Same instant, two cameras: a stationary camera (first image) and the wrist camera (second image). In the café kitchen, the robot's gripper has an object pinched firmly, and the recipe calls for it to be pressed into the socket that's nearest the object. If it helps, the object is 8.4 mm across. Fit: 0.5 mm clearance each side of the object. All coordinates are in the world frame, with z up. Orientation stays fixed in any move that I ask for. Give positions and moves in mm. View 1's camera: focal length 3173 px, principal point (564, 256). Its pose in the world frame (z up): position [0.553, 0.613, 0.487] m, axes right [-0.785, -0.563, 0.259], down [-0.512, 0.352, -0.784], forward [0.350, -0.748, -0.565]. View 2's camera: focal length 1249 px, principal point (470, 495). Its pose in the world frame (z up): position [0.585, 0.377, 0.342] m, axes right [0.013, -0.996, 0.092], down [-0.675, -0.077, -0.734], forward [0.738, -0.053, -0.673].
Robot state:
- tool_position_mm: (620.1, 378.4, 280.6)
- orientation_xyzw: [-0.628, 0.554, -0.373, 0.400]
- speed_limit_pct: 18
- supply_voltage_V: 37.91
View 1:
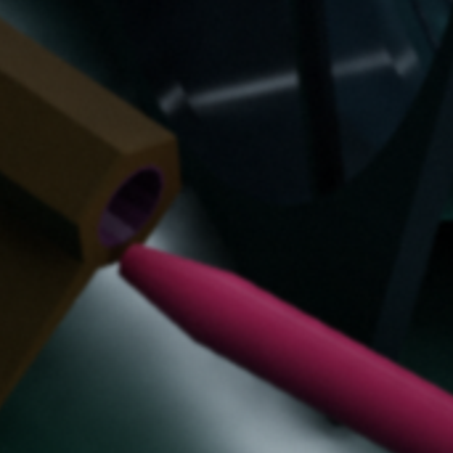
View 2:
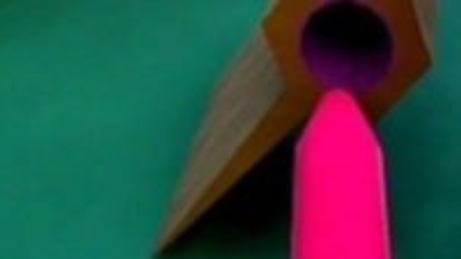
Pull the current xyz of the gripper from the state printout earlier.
(620.1, 378.4, 280.6)
